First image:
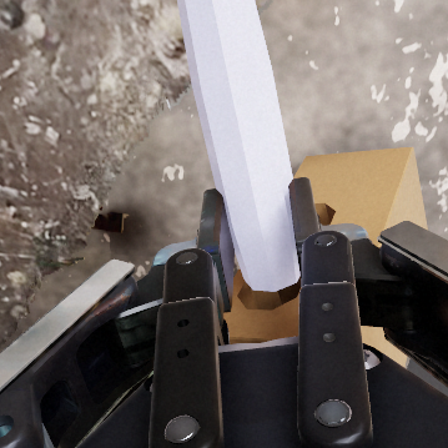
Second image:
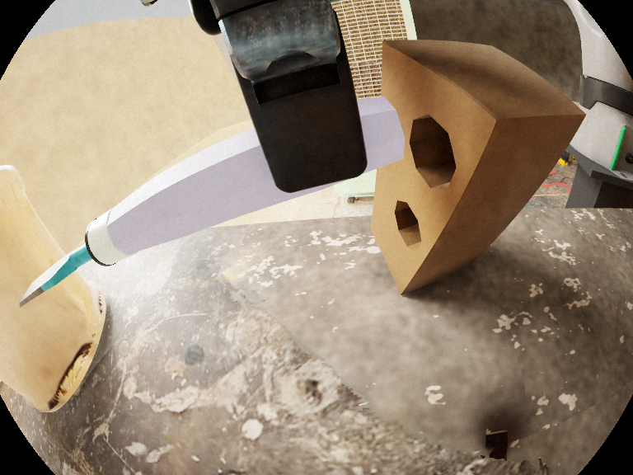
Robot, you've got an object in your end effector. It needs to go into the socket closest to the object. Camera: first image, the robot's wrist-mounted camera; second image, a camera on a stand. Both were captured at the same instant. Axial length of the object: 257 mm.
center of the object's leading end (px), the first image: (273, 274)
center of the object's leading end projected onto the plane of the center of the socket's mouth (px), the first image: (282, 300)
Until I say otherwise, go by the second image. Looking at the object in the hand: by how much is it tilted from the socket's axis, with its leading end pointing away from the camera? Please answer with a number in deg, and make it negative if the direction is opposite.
-6
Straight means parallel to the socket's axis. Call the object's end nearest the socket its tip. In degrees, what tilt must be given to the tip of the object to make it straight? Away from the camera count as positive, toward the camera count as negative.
+6°
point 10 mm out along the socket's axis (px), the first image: (262, 265)
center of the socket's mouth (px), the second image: (430, 153)
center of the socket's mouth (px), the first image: (270, 287)
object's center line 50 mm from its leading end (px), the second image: (226, 181)
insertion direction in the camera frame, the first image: [0.28, 0.82, 0.50]
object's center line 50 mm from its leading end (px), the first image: (243, 133)
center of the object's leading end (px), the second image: (389, 129)
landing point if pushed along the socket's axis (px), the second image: (421, 123)
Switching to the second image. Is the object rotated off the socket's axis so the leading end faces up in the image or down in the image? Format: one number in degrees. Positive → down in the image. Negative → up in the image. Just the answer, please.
-1
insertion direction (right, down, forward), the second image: [0.95, -0.31, 0.03]
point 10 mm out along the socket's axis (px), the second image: (403, 159)
